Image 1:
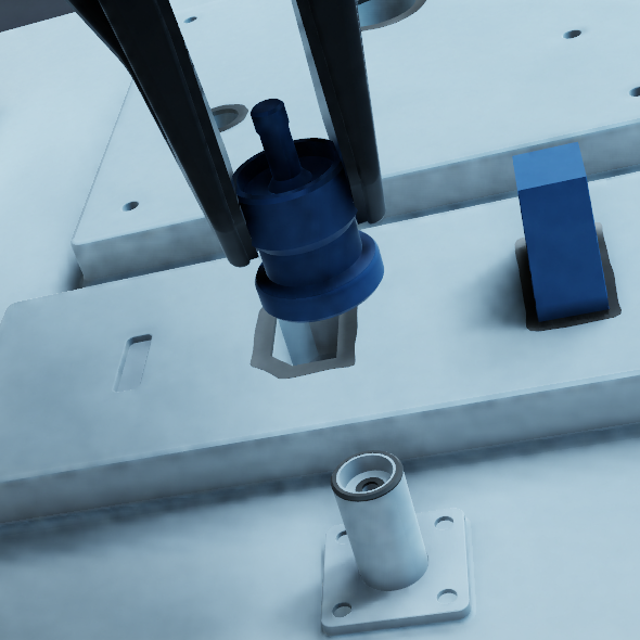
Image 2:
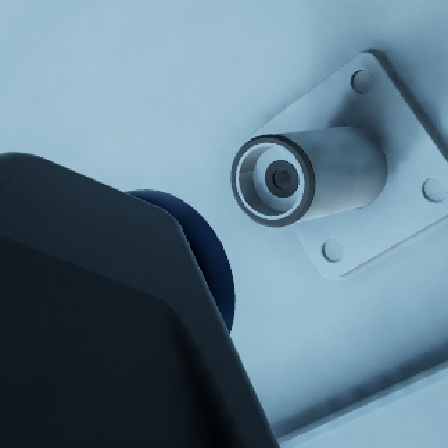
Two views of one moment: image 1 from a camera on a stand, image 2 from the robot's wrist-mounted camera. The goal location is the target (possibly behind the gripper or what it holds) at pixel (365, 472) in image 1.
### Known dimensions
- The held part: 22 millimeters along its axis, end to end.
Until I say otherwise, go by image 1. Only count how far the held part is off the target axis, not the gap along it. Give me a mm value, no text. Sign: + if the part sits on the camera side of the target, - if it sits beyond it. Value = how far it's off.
-6

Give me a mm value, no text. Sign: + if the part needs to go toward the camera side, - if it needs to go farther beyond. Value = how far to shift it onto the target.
6

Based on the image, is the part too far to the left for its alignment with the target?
No
